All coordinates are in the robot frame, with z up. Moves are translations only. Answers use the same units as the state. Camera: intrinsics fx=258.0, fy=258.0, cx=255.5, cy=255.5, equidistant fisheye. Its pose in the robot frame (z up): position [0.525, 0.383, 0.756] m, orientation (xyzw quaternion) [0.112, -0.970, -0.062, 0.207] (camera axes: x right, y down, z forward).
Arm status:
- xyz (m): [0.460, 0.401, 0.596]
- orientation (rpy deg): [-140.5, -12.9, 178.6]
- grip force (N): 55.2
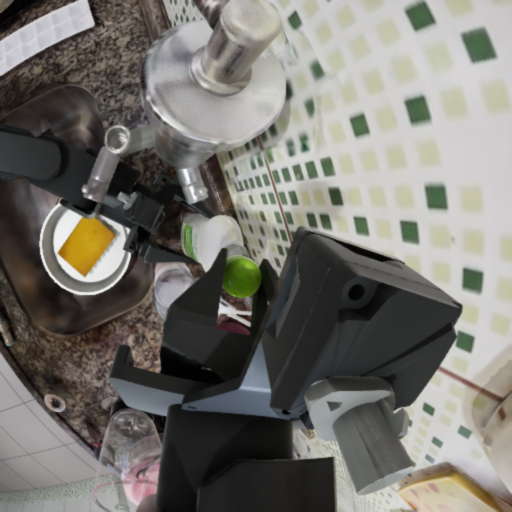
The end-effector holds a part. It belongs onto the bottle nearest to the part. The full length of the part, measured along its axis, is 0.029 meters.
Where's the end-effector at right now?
[0.460, 0.401, 0.596]

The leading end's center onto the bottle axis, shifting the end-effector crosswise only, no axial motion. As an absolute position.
[0.447, 0.394, 0.596]

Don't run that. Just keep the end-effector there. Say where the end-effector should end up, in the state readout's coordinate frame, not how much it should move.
[0.460, 0.401, 0.596]
